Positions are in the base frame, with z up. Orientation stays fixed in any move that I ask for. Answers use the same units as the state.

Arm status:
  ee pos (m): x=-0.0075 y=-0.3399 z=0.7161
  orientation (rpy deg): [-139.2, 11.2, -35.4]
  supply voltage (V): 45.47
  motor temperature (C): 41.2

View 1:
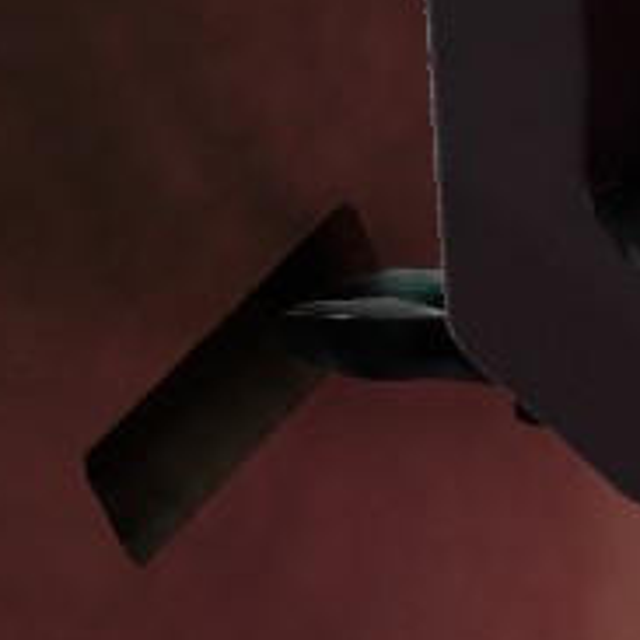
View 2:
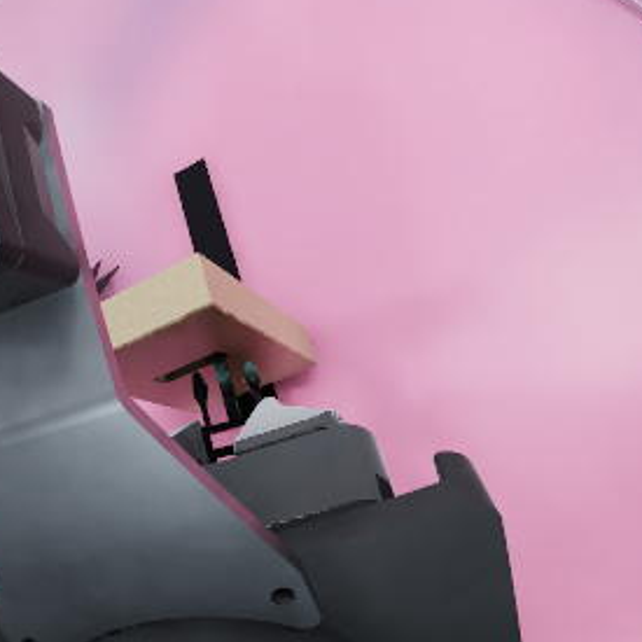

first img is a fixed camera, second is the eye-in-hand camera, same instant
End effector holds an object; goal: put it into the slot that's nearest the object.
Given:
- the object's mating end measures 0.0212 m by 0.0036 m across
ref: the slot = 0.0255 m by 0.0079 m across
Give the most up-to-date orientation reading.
[-139.2, 11.2, -35.4]
